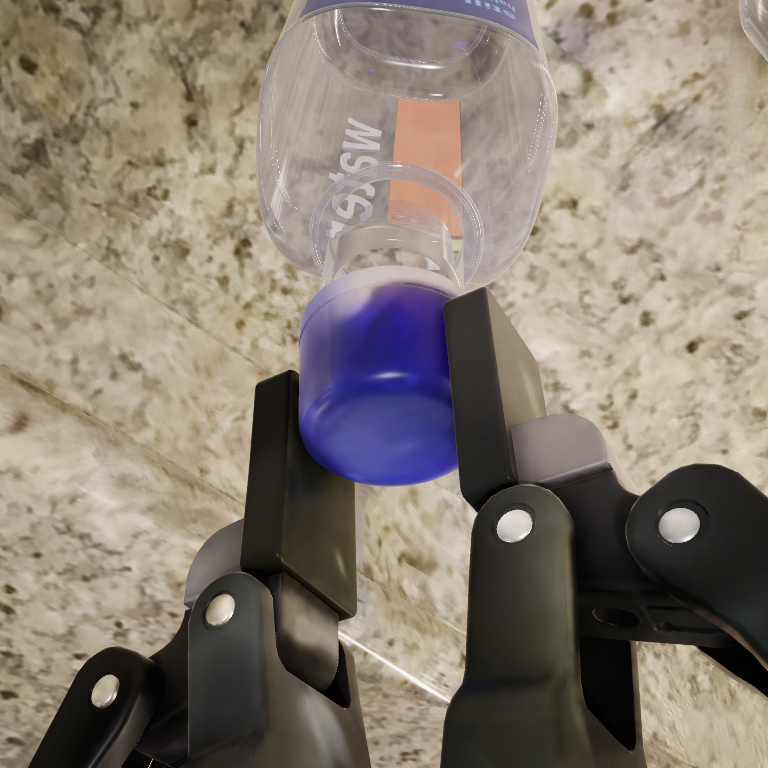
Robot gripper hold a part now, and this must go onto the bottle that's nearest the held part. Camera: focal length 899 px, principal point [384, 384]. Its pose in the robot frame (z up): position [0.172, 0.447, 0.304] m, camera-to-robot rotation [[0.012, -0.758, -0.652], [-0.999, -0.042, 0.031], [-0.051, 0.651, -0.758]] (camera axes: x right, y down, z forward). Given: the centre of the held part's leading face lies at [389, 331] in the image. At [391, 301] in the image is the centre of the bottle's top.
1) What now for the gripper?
Tilt the part's tail end 6 degrees left and 9 degrees toward the camera, pivoting on its leading end. Shift the part 2.9 mm toward the camera. Then push it straight on.

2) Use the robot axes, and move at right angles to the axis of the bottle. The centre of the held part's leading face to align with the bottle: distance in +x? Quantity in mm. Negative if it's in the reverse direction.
+2.9

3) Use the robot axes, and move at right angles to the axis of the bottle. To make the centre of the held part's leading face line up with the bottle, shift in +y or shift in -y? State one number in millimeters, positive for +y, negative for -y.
-0.1

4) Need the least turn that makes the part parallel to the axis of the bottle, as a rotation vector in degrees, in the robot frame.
[-5, 9, 0]

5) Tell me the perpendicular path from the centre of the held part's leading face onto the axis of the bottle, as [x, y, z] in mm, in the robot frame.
[2.9, -0.1, 0.0]

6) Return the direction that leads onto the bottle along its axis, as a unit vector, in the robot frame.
[0.00, 0.00, -1.00]

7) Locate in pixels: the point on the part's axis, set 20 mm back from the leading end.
[395, 423]

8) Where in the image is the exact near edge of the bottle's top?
[396, 237]

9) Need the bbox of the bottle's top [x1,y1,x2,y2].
[320, 238, 463, 357]

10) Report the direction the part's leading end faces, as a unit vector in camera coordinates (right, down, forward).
[-0.04, -0.76, 0.65]

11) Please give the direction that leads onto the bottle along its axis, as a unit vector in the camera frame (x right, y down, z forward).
[0.05, -0.65, 0.76]

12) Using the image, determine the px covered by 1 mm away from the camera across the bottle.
4.7

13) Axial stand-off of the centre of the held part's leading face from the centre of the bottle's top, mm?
4.8 mm

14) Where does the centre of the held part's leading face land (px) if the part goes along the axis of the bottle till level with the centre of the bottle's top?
[390, 314]

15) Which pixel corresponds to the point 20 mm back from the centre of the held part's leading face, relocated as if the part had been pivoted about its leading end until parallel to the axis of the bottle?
[383, 410]

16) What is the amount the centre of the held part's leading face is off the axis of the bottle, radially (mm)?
2.9 mm
